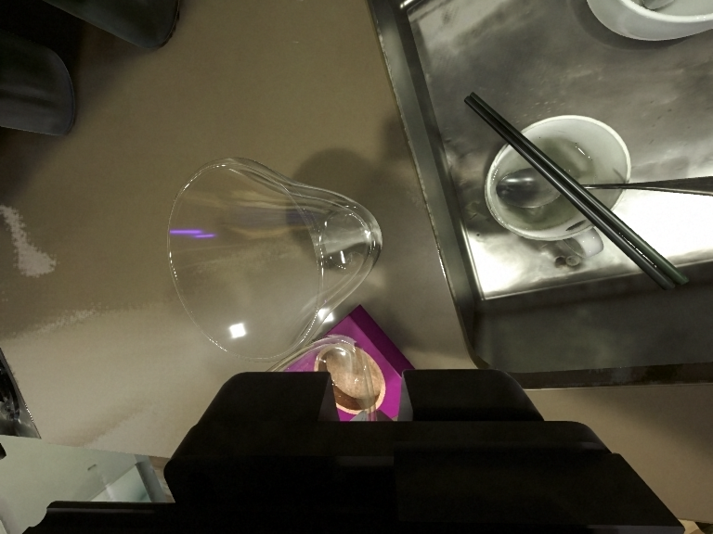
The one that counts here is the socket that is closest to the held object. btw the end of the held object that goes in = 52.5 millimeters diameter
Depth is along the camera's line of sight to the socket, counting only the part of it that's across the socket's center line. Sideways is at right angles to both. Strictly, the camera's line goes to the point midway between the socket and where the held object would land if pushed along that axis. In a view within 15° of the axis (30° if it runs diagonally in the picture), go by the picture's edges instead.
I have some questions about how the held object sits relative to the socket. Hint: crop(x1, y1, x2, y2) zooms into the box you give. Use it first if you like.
crop(230, 270, 440, 480)
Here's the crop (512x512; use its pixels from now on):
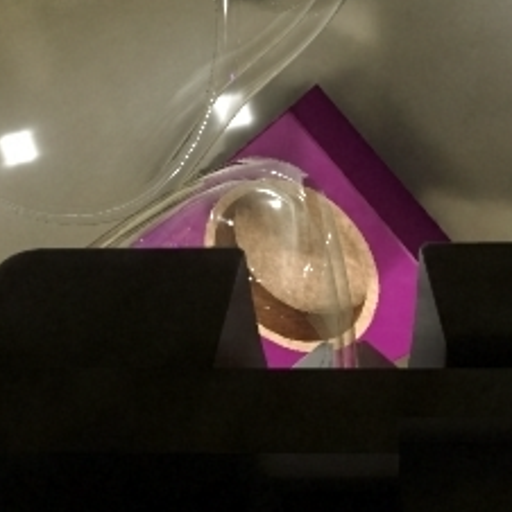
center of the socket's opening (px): (287, 266)
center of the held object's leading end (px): (264, 220)
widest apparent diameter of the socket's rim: 172 px
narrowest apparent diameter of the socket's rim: 130 px
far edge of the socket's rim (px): (248, 315)
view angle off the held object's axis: 32 degrees
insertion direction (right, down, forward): [0.38, -0.20, 0.90]
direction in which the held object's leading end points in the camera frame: [0.17, -0.17, 0.97]
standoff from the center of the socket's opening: 5.8 mm
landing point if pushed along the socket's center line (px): (272, 211)
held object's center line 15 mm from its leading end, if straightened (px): (241, 246)
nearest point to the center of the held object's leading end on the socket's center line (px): (279, 277)

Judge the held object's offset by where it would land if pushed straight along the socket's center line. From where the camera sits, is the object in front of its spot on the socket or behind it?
in front

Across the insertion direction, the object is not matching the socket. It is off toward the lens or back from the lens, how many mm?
Toward the lens, 13.2 mm.

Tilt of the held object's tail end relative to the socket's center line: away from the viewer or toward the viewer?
toward

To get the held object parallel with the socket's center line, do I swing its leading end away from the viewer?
no
